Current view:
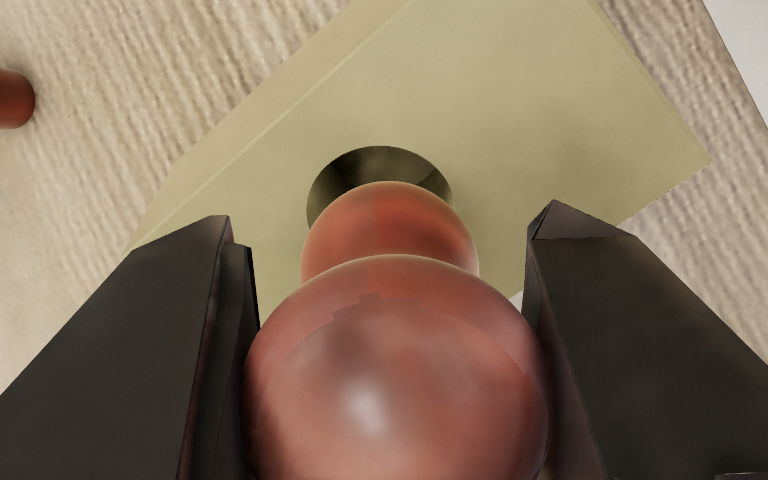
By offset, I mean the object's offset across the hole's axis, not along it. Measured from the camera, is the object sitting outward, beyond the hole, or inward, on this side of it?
Inward
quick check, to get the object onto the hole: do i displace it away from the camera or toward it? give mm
away from the camera, 5 mm
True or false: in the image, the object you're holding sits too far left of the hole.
False
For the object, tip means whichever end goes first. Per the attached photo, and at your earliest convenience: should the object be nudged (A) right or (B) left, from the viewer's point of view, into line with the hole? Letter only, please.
B
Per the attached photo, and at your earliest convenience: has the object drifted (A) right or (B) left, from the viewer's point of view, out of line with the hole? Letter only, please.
A
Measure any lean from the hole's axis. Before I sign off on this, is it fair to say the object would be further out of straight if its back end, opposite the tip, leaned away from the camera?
No
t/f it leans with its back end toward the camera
true
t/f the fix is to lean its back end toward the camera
false
